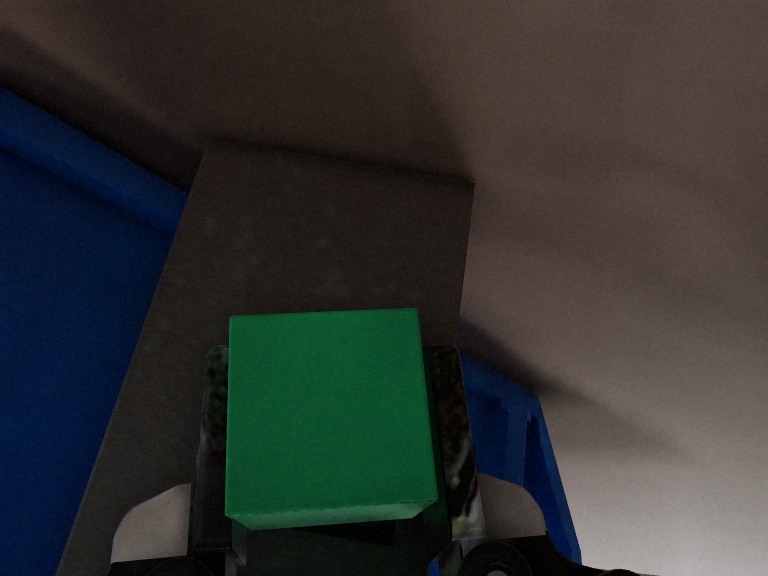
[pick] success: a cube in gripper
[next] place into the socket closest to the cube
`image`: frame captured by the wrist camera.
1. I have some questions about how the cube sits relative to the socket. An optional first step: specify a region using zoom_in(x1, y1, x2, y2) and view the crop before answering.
zoom_in(110, 256, 430, 576)
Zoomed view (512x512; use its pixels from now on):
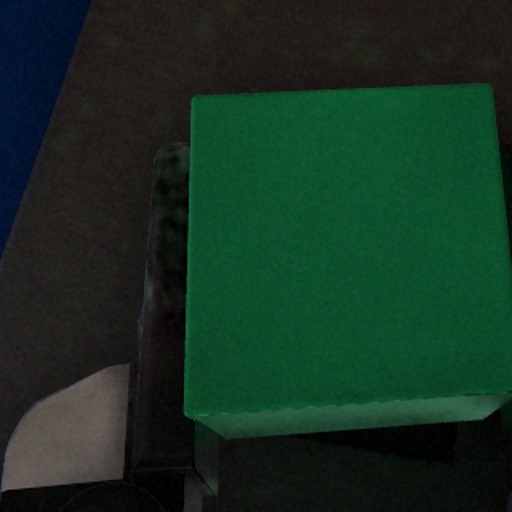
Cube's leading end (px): [350, 297]
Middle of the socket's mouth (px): [349, 306]
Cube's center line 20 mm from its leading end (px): [350, 266]
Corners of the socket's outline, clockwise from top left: [253, 163], [493, 205], [457, 465], [189, 418]
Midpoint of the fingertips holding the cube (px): [347, 163]
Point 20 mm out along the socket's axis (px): [346, 276]
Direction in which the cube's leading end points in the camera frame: [-0.08, 0.42, 0.91]
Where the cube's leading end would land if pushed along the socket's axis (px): [351, 306]
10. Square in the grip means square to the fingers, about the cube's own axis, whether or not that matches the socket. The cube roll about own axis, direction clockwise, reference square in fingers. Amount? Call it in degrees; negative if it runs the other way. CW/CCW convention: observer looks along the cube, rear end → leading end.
-1
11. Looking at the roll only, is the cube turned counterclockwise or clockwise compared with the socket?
Counterclockwise
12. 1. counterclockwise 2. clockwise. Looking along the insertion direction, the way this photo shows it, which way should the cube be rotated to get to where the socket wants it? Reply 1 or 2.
2
